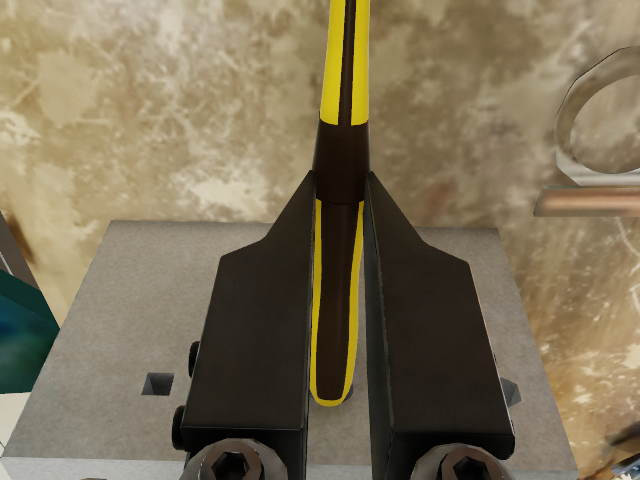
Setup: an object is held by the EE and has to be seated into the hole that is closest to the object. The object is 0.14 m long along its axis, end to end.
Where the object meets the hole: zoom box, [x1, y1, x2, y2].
[230, 260, 400, 430]
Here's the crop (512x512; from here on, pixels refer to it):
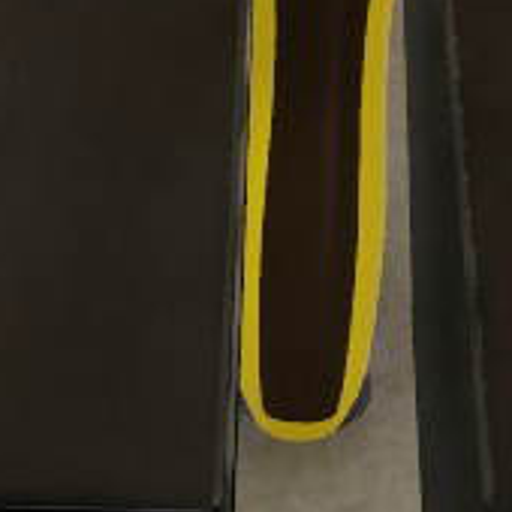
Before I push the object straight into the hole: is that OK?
No. Move the object 5.1 mm farther from the camera. Then push it straight in.
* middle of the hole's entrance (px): (301, 385)
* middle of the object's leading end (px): (297, 428)
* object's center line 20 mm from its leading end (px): (306, 270)
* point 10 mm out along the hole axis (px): (304, 311)
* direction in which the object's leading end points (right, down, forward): [-0.02, 0.78, 0.62]
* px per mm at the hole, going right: 11.5
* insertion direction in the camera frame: [-0.01, 0.77, 0.64]
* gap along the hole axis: 0.9 mm
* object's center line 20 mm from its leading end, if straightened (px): (303, 274)
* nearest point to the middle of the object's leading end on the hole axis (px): (301, 378)
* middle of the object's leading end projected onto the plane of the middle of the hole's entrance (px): (297, 434)
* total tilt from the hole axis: 1 degree
